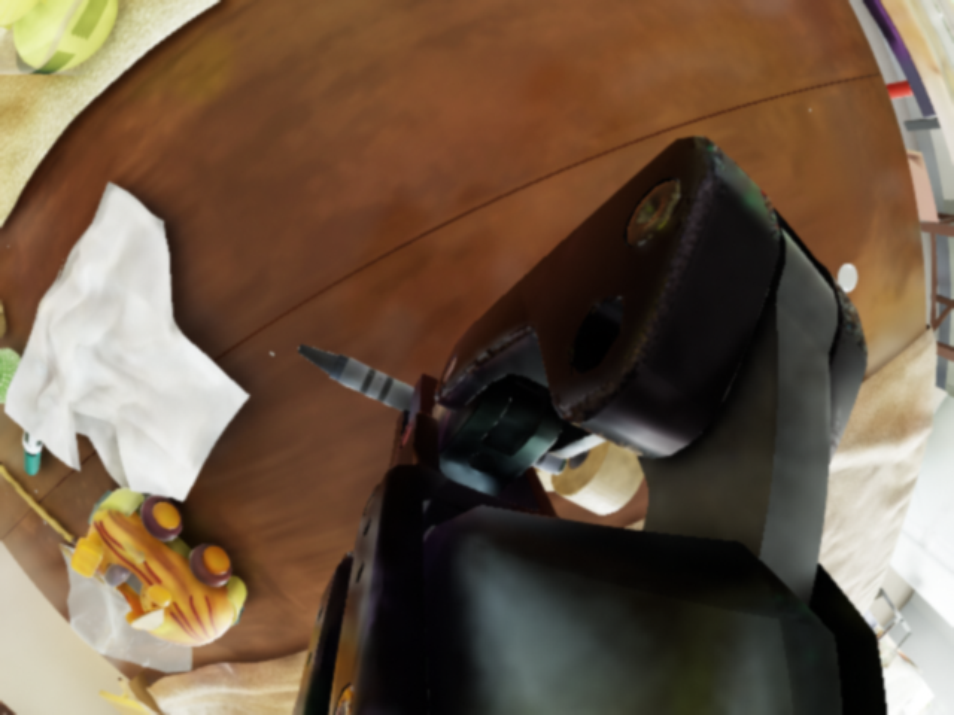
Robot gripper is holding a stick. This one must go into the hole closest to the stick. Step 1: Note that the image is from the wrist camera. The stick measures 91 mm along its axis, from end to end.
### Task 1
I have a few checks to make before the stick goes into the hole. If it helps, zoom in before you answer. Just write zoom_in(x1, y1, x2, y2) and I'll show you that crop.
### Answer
zoom_in(500, 390, 650, 540)
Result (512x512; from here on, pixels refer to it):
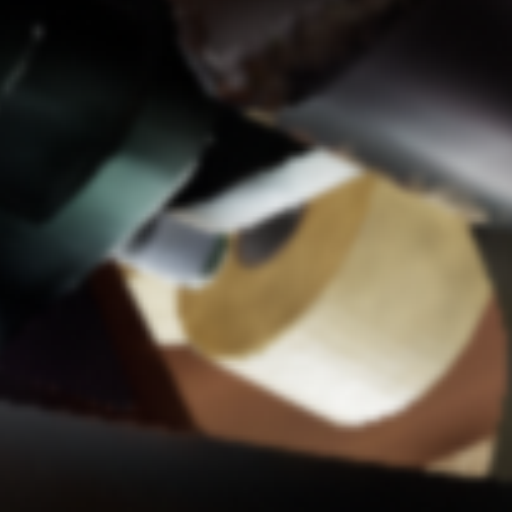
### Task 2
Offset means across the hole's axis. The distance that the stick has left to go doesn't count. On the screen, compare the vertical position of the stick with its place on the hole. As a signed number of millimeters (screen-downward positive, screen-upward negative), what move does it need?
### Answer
-6 mm
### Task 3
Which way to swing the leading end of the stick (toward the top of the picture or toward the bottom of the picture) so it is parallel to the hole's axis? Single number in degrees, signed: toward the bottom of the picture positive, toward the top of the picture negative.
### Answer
6
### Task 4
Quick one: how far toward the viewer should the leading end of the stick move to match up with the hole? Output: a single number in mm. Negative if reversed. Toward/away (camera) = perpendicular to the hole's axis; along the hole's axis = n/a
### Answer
-10
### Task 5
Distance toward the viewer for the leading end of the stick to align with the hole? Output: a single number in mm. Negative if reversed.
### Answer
-10
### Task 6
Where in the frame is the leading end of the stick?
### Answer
[209, 254]
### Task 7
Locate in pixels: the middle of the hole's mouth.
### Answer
[271, 218]
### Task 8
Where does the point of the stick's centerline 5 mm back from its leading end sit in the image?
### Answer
[169, 238]
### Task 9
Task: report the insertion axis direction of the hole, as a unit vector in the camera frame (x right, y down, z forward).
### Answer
[0.83, 0.52, 0.21]
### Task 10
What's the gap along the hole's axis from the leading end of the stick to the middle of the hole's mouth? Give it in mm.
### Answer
10 mm
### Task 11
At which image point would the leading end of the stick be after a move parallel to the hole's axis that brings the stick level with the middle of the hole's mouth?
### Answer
[285, 296]
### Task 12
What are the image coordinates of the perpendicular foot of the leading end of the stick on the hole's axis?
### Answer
[200, 176]
